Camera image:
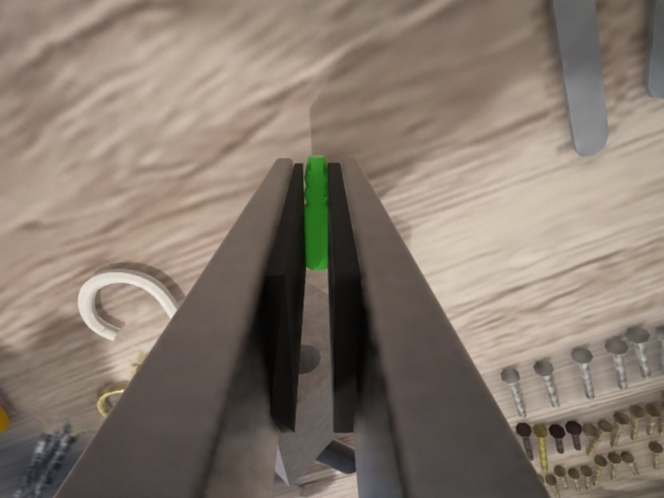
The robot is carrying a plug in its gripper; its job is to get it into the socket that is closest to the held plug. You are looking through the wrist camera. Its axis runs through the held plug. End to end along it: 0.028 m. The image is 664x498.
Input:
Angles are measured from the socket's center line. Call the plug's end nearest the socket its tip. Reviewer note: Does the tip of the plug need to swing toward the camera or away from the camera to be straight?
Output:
The tip needs to swing 8.2° away from the camera.

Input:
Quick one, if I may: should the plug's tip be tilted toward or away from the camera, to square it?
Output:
Away

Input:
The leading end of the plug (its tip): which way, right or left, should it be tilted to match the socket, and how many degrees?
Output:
Right, 5.2°

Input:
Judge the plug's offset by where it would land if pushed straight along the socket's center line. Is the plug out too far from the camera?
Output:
Yes

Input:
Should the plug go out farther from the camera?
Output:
No

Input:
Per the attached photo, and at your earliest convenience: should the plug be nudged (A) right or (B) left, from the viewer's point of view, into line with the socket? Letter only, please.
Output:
B
